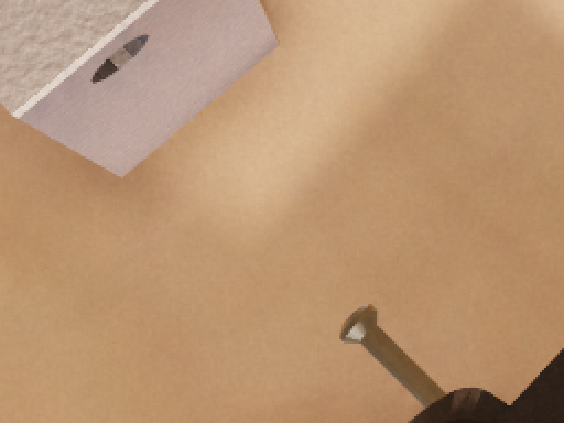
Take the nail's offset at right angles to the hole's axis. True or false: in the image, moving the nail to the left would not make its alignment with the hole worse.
True
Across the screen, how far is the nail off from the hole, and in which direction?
0.7 mm to the right
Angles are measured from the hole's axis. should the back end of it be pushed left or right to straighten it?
left
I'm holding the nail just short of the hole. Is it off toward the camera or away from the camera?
It's off away from the camera.
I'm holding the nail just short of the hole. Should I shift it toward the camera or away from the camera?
I should shift it toward the camera.
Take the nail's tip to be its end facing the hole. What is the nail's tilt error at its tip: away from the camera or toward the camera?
The tip is off by 10° away from the camera.
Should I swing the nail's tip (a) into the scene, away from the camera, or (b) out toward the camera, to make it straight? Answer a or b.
b
